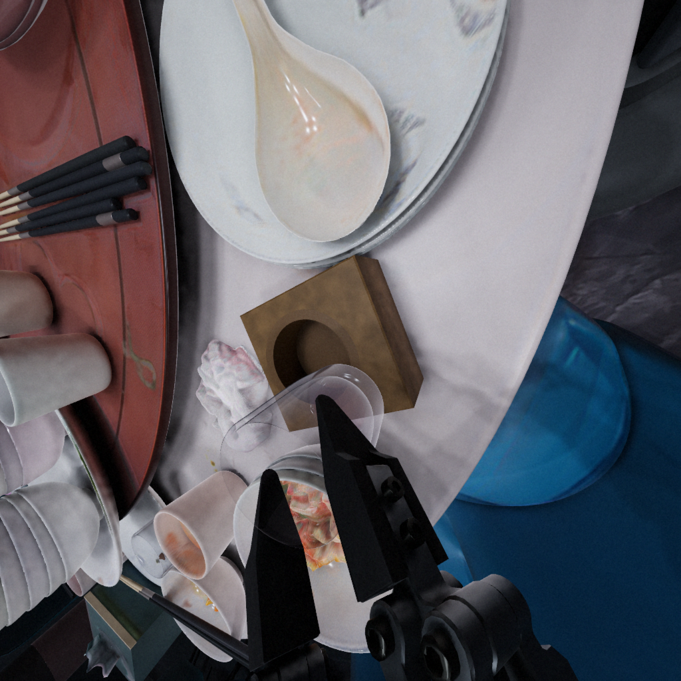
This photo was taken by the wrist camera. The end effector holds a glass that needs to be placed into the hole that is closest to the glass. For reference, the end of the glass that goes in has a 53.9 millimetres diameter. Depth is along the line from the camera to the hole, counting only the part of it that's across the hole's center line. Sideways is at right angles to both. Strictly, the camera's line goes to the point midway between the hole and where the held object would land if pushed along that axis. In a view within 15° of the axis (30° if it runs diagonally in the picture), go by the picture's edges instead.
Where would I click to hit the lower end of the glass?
(344,401)

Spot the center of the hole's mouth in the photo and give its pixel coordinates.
(309,363)

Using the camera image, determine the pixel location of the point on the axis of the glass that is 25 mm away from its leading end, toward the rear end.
(326,423)

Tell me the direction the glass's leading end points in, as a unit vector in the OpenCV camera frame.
[0.38, -0.23, 0.89]

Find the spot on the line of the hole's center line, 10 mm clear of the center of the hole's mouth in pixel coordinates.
(300,368)

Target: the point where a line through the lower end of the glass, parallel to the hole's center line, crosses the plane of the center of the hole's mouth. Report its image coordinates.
(345,401)

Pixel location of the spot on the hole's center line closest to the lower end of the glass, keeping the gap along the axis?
(308,363)

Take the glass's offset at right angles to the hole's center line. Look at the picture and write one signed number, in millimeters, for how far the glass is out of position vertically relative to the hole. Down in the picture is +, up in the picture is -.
+32 mm

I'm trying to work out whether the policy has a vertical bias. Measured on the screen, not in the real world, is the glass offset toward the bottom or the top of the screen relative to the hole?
Bottom

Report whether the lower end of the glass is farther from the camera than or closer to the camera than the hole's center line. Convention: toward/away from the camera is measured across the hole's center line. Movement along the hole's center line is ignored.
Closer

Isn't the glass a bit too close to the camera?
Yes

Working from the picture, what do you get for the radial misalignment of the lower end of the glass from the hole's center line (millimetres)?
32
